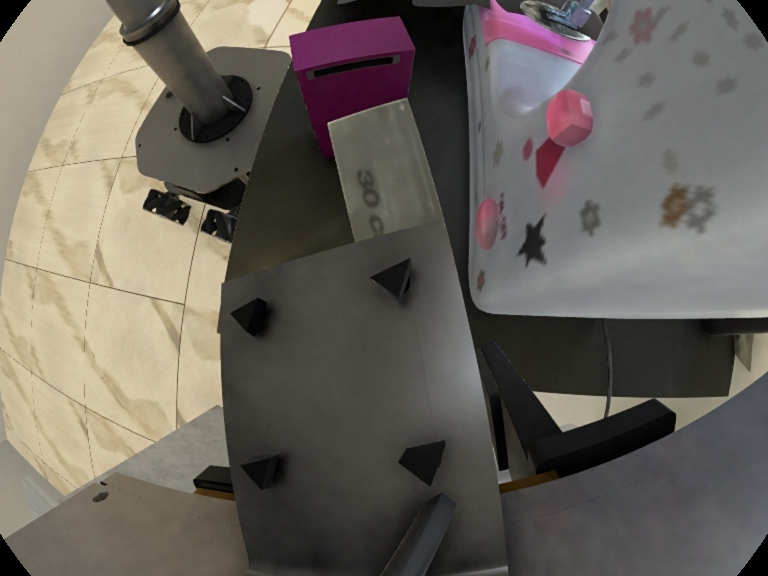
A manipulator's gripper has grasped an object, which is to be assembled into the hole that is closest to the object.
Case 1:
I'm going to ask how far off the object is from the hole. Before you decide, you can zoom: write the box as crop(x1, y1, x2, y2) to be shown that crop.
crop(220, 0, 490, 270)
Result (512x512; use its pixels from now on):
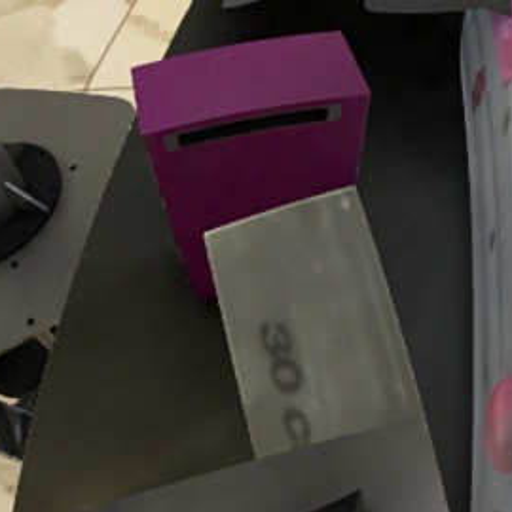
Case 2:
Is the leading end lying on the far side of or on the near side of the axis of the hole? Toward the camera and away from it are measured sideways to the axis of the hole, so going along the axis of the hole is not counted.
Near side
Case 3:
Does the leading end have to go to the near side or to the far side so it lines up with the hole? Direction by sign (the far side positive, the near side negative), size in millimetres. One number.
3.9
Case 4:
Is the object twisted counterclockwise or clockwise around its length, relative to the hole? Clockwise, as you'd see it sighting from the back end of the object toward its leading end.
Counterclockwise
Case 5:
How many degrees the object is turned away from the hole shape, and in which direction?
14° counterclockwise
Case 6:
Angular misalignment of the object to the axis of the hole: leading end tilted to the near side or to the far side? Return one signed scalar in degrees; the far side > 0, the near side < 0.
-5
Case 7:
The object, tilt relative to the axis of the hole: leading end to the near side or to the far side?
Near side
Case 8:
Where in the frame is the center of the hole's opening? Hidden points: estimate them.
(253, 125)
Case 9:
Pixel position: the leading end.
(278, 208)
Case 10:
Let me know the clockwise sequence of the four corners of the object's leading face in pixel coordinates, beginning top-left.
(202, 232), (354, 184), (355, 188), (205, 236)
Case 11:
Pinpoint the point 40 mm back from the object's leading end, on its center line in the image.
(321, 368)
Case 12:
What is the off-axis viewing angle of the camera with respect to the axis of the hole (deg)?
46°
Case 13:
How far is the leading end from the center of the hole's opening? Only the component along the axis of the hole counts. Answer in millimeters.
32.4 mm
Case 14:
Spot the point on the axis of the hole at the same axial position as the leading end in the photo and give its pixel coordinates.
(280, 217)
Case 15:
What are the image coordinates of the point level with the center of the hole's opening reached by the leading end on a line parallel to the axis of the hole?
(250, 115)
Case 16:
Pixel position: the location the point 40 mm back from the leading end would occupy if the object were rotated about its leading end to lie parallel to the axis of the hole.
(321, 362)
